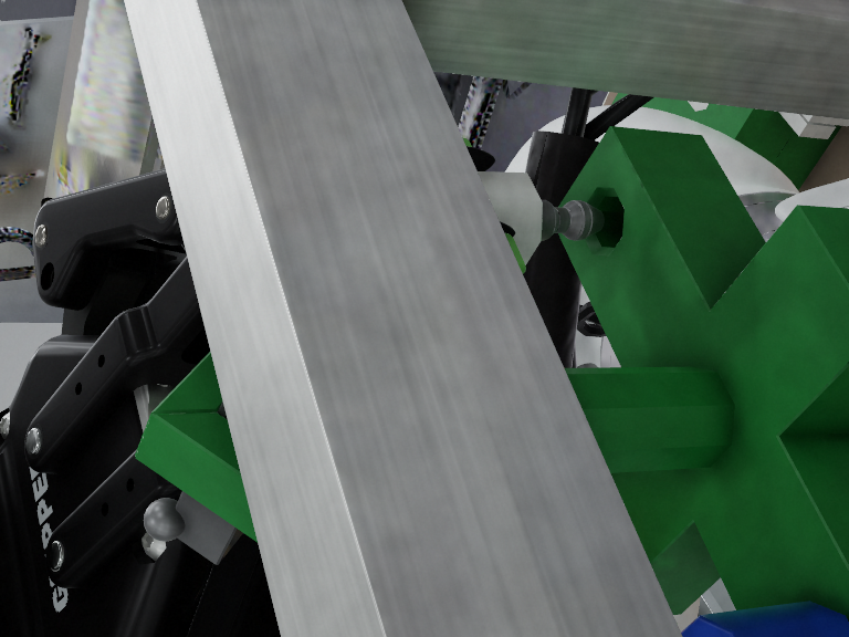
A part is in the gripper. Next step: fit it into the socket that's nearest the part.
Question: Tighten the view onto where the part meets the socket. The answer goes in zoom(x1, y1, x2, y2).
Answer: zoom(440, 100, 650, 310)
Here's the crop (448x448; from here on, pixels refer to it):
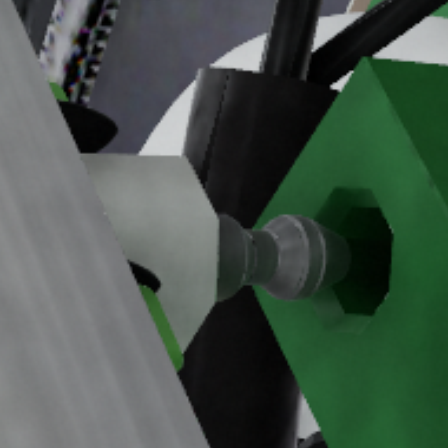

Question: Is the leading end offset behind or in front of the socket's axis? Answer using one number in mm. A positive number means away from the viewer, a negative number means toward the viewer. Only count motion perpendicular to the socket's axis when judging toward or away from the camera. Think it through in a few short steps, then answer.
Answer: Leading end at (339, 258), socket at (347, 260)
Gap along the axis ≈ 0.8 mm
Pushed straight in, it lands at (347, 258)
Its miss has a component of 0.5 px away from the viewer
Scale that way ≈ 7.16 px/mm
Offset = 0.5 / 7.16 = 0.1 mm
Answer: 0.1

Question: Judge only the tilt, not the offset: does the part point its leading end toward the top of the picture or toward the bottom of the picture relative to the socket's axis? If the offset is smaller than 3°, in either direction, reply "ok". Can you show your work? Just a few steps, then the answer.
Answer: Leading end at (339, 258)
20 mm back along its center line: (134, 256)
If it were straight, that would be at (133, 246)
The difference has a component of 10.2 px toward the bottom of the picture
At about 12.67 px/mm, that's 10.2 / 12.67 = 0.8 mm
Its tail end leans asin(0.8 / 20) = 2° that way, so its leading end points toward the top of the picture
Answer: ok

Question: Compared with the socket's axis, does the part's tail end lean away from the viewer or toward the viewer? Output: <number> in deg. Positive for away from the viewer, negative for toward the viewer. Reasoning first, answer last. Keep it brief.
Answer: Leading end at (339, 258)
20 mm back along its center line: (134, 256)
If it were straight, that would be at (133, 246)
The difference has a component of 1.4 px toward the viewer
At about 6.61 px/mm, that's 1.4 / 6.61 = 0.2 mm
Its tail end leans asin(0.2 / 20) = 1° that way, so its leading end points away from the viewer
Answer: -1

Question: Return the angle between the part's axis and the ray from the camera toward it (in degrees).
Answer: 54
